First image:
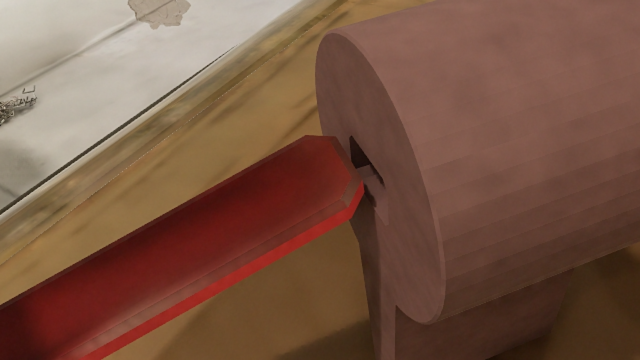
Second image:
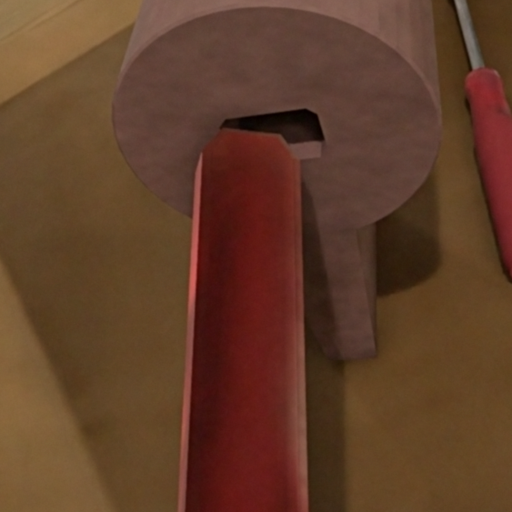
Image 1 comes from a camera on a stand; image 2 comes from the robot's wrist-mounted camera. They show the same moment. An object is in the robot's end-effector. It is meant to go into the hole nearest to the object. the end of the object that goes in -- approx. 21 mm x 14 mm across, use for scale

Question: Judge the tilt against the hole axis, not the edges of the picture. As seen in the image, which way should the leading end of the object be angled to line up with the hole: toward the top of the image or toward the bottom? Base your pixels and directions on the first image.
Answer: bottom

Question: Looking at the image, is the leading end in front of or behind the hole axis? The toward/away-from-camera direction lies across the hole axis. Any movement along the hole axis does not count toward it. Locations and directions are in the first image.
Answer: behind

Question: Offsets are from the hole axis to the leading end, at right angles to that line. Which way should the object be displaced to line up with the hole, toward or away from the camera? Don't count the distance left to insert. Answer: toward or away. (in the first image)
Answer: toward

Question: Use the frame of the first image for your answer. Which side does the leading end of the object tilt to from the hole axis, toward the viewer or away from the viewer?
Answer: toward

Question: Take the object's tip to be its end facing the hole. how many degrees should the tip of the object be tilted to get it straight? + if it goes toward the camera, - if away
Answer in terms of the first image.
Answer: -9°

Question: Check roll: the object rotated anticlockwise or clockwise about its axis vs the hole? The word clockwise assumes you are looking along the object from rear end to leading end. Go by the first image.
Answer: clockwise

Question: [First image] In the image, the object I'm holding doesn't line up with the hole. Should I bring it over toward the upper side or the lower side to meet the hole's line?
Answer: lower
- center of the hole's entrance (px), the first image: [368, 180]
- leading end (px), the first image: [350, 164]
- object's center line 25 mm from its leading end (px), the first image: [259, 214]
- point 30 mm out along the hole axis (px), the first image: [247, 220]
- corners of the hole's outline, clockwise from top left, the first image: [348, 130], [386, 184], [389, 231], [352, 176]
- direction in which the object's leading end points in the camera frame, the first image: [0.88, -0.48, 0.04]
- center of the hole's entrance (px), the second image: [273, 138]
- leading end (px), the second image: [247, 143]
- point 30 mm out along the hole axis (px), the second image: [261, 247]
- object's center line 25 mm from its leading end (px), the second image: [244, 248]
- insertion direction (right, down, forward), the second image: [0.11, -0.69, 0.71]
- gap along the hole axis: 2.2 mm
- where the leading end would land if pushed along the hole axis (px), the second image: [248, 135]
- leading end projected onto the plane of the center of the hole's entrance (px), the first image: [359, 162]
